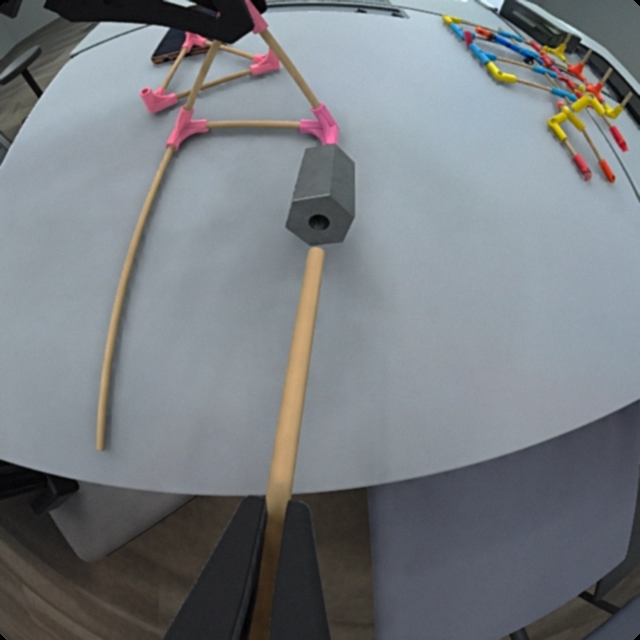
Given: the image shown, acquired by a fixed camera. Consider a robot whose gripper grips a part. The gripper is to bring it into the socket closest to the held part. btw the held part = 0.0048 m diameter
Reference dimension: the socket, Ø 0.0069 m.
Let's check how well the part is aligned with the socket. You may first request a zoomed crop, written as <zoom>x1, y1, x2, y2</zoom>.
<zoom>200, 170, 410, 380</zoom>
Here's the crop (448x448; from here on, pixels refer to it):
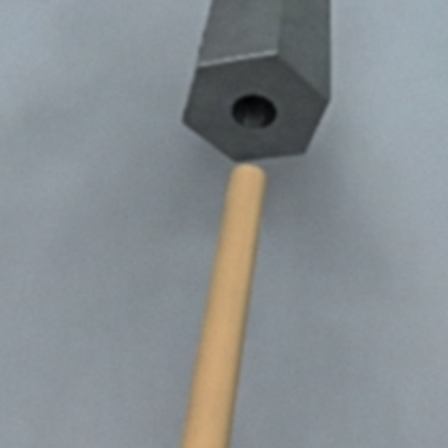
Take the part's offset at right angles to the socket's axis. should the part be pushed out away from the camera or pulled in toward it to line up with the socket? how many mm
pushed out away from the camera, 3 mm
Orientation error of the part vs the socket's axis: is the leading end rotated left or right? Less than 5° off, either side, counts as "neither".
neither
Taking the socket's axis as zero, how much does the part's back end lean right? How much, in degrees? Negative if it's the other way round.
-2
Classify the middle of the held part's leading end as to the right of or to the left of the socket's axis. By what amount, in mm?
0 mm
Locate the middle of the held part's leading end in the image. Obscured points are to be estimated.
[249, 176]
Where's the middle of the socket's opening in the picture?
[254, 112]
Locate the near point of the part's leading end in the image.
[250, 163]
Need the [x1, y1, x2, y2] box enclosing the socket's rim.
[231, 94, 276, 129]
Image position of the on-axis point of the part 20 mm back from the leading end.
[227, 304]
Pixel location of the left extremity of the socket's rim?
[231, 109]
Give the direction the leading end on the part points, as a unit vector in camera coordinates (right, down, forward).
[0.11, -0.84, 0.52]
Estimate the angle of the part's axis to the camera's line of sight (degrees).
46
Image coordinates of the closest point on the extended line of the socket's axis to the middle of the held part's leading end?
[244, 191]
